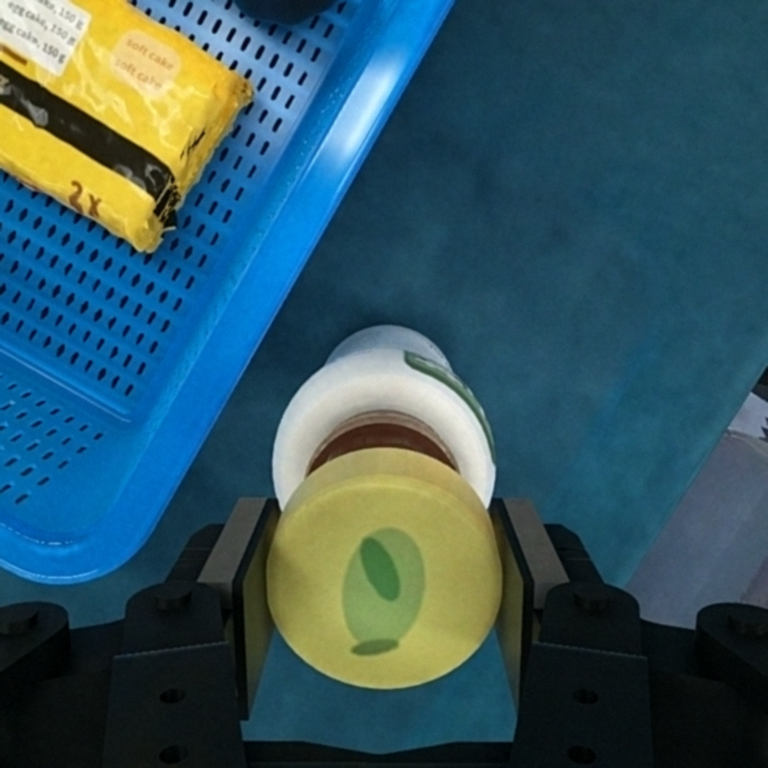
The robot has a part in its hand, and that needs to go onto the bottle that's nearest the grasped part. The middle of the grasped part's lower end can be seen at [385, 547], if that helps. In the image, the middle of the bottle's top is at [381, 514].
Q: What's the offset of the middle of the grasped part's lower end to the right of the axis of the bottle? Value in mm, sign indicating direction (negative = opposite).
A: 1.1

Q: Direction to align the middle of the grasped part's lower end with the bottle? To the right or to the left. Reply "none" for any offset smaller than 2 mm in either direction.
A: none

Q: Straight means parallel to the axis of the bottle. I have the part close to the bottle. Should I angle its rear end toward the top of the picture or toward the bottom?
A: Top

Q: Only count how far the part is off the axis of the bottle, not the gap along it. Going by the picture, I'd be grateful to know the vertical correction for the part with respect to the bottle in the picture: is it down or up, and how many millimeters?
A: Down, 4.5 mm

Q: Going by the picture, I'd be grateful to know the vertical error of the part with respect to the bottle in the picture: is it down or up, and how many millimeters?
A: Up, 4.5 mm
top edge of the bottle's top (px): [381, 440]
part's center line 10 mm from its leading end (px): [384, 574]
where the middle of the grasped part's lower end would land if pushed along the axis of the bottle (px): [386, 495]
